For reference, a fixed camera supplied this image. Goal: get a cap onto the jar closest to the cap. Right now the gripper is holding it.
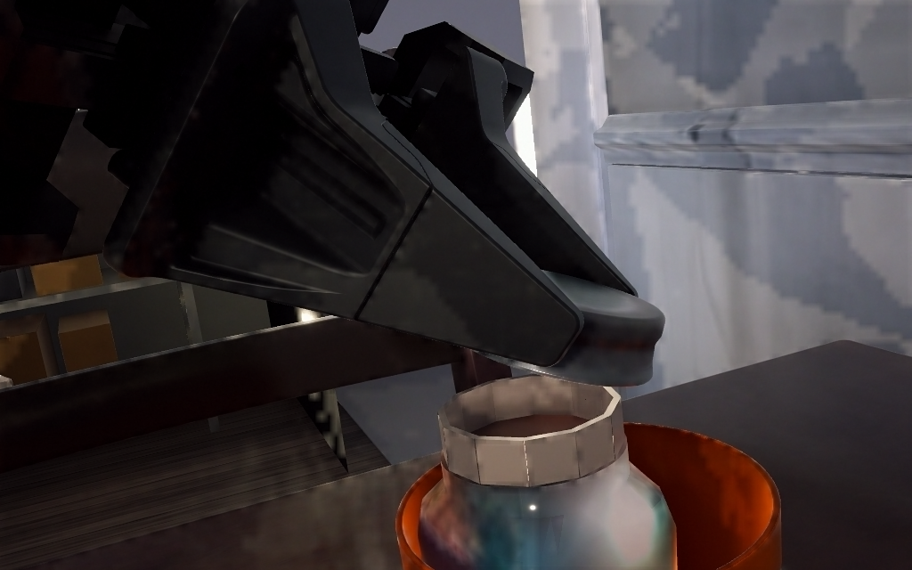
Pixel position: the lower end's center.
(548, 350)

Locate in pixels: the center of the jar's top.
(527, 403)

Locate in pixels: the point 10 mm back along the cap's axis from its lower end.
(560, 303)

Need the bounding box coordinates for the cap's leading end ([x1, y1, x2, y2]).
[447, 318, 652, 388]

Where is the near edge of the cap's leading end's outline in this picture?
(555, 379)

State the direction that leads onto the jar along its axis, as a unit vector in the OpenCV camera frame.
[0.13, 0.97, 0.21]

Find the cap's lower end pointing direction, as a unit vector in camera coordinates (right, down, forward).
[-0.21, 0.96, 0.18]

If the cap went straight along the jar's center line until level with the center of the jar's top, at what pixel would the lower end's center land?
(553, 387)

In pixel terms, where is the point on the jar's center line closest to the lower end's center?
(523, 364)

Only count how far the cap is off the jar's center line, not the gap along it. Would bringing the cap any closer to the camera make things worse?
No

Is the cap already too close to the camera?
No

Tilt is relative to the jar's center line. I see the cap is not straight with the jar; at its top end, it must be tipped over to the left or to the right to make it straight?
It must be tipped to the left.

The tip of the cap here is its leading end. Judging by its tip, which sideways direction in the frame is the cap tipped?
Left

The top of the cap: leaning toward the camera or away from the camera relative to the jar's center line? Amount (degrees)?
Away, 3°

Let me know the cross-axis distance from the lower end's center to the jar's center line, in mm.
9.6 mm
